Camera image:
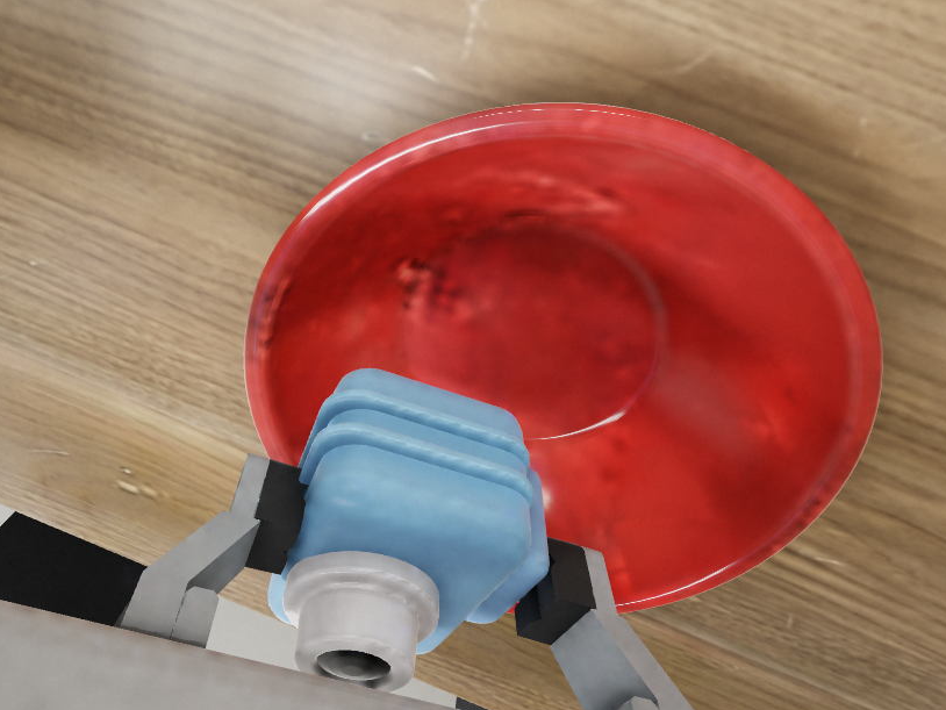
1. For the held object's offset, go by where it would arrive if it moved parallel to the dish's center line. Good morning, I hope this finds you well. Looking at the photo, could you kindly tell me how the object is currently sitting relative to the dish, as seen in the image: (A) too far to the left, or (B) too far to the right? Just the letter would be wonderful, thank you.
A
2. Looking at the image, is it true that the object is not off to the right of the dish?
Yes
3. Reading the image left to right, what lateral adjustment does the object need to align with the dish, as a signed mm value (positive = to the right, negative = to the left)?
+32 mm
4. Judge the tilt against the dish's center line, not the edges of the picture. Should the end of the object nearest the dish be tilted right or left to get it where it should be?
right
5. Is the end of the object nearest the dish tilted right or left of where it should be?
left
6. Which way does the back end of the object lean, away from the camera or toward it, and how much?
Away from the camera, 12 degrees.
